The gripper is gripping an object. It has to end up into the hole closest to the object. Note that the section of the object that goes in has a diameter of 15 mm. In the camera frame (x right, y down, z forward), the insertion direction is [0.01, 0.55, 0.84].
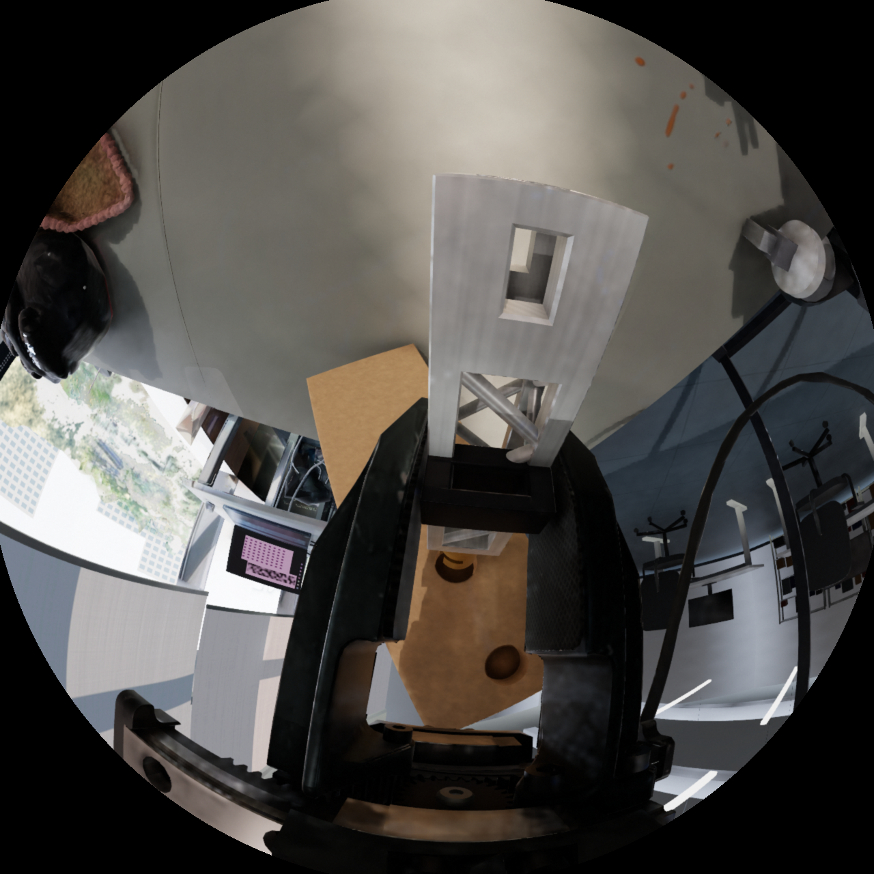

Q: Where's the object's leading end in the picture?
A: [457, 552]
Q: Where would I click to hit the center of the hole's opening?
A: [455, 562]
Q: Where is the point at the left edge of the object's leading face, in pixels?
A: [438, 552]
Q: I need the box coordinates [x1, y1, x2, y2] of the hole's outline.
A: [434, 542, 476, 582]
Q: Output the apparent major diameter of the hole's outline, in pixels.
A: 42
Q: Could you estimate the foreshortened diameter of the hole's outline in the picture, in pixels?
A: 41
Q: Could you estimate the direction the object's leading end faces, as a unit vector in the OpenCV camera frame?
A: [-0.03, 0.65, 0.76]
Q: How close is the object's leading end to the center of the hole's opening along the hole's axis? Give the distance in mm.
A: Hard to tell from nearly end-on: roughly 0 to 14 mm. A side view would help.
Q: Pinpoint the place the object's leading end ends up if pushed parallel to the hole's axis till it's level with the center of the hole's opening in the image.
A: [456, 557]
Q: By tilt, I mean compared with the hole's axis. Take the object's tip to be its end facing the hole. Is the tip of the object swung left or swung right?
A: It's swung left.
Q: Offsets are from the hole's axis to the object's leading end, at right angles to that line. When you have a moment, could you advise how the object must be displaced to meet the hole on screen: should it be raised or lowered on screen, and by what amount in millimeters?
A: Lowered, 2 mm
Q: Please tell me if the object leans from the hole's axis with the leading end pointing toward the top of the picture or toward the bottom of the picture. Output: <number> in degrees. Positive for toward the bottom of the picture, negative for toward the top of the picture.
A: 7
